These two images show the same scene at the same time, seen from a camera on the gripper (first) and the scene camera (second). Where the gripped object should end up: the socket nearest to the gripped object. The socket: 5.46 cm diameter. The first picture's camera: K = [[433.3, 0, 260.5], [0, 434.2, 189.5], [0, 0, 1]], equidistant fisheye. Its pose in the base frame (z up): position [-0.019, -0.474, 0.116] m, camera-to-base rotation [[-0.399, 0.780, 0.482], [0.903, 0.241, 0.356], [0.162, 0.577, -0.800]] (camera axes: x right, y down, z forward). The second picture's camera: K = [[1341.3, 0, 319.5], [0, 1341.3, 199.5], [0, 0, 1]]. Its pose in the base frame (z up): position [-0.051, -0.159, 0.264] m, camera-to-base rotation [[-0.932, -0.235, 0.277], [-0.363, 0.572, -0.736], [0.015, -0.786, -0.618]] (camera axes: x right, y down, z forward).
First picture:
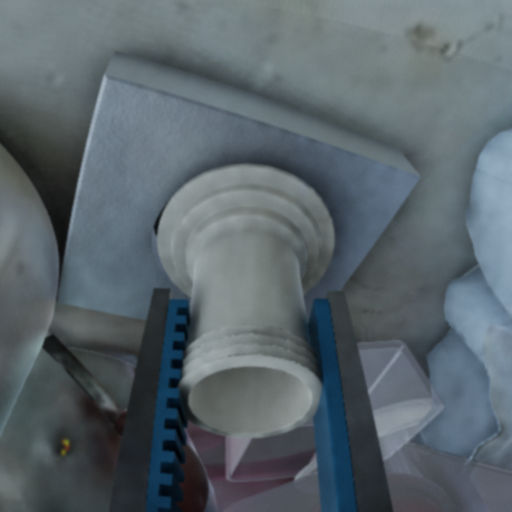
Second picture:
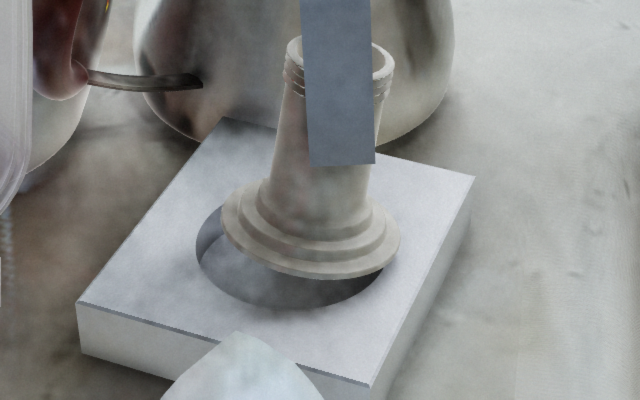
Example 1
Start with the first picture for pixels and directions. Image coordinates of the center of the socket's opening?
(242, 243)
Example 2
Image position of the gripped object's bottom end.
(246, 244)
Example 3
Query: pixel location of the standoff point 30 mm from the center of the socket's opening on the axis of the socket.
(257, 321)
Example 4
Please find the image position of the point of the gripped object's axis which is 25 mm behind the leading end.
(247, 304)
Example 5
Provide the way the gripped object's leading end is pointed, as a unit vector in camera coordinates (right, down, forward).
[-0.04, -0.46, 0.88]
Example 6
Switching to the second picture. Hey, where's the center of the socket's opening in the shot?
(292, 244)
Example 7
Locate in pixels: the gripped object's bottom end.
(310, 228)
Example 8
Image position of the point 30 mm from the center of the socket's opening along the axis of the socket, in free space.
(292, 159)
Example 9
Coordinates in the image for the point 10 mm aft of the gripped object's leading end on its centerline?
(315, 197)
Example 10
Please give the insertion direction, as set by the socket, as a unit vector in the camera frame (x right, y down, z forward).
[-0.01, 0.79, 0.62]
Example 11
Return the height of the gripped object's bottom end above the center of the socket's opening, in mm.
6.2 mm
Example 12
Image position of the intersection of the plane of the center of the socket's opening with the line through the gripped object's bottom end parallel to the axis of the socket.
(310, 245)
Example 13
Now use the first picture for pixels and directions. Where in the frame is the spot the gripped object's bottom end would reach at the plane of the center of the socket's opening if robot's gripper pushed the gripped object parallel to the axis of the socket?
(243, 230)
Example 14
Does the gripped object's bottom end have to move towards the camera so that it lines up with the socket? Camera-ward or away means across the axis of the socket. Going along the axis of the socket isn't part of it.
No
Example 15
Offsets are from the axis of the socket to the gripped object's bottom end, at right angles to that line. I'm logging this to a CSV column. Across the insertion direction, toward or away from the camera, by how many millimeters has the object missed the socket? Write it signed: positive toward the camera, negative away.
5.0
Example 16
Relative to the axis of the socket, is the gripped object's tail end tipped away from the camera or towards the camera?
Towards
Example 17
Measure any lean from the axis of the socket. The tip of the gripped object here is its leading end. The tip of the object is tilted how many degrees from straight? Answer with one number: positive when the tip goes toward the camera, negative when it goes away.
-9°
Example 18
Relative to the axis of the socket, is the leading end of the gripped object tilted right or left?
Right
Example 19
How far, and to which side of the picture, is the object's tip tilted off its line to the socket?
6° to the right
